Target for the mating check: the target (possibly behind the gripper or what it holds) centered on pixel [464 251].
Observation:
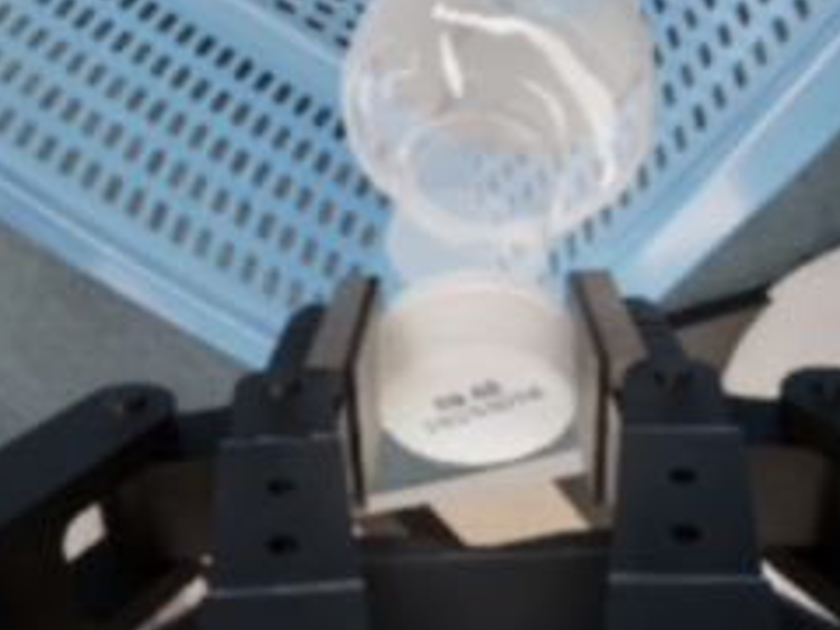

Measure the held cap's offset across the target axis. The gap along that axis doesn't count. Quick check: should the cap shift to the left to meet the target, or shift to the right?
It should shift to the left.
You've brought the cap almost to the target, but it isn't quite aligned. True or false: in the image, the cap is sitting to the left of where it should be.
False
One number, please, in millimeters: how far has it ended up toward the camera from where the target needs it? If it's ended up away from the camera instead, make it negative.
-10 mm
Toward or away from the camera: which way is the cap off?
Away from the camera
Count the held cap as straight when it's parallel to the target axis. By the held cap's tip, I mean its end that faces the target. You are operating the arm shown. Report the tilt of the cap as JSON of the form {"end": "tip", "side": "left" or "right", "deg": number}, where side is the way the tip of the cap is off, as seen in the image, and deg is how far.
{"end": "tip", "side": "left", "deg": 10}
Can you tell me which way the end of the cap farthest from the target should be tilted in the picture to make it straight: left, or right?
Left
